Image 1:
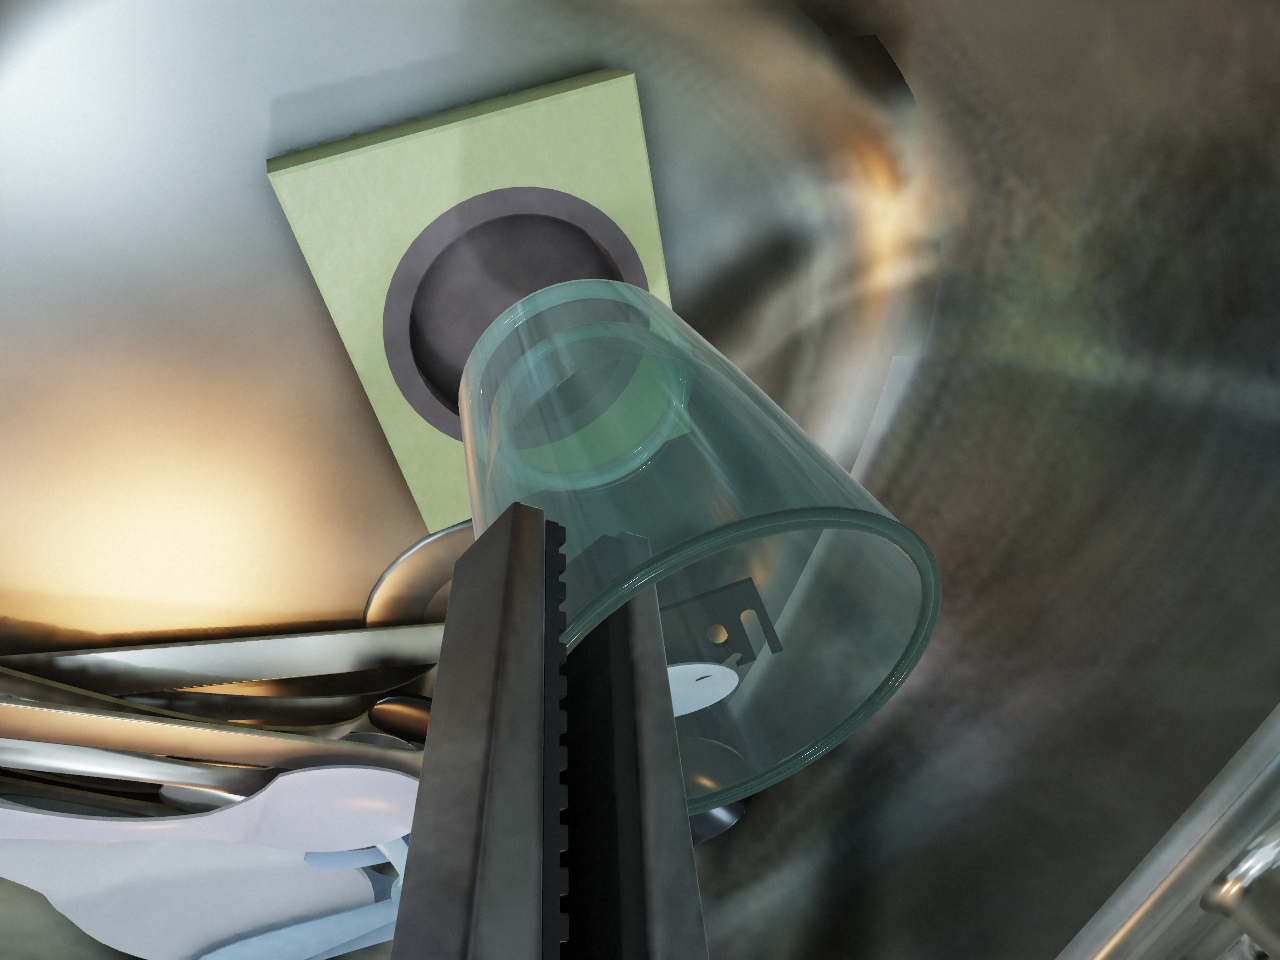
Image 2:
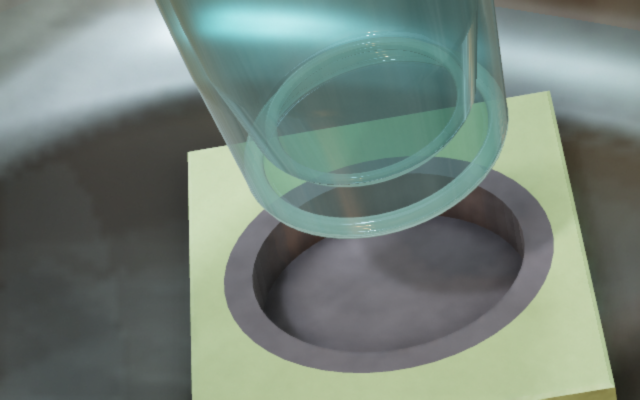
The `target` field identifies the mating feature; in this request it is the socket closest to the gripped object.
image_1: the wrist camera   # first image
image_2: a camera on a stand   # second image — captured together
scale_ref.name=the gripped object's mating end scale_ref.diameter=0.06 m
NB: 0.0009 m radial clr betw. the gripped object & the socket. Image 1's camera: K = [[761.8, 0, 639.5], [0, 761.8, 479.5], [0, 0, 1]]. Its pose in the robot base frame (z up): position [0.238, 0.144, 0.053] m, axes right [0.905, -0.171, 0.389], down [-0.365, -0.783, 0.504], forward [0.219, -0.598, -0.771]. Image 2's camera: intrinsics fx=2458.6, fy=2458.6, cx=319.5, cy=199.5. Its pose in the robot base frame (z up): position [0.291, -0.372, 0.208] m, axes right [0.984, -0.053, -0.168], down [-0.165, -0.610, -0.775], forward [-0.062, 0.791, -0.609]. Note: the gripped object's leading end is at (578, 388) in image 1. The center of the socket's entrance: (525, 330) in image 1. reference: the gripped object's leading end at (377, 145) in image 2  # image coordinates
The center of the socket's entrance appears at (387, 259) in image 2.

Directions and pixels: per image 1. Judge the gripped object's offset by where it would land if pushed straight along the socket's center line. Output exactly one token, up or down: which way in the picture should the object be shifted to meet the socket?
up
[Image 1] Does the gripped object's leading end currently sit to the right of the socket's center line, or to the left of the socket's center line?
Right
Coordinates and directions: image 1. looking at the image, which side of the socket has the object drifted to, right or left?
right
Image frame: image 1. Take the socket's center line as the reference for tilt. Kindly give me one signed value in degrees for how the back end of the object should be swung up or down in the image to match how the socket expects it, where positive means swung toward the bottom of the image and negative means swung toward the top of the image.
-6.4°
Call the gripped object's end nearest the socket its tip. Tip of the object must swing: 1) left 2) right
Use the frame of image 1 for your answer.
1
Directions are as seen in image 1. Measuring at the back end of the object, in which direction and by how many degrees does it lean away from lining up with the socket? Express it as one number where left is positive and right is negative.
+3.4°
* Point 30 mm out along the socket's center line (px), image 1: (559, 373)
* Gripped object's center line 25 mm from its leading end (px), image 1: (609, 447)
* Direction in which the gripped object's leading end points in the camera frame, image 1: [-0.33, -0.61, 0.72]
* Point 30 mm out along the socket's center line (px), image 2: (366, 154)
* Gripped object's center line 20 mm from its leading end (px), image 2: (356, 77)
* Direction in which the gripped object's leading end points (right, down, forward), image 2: [0.24, 0.70, 0.68]
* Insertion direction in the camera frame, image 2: [0.17, 0.78, 0.61]
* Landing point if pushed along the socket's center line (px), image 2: (401, 266)
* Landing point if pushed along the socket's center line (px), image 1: (538, 337)
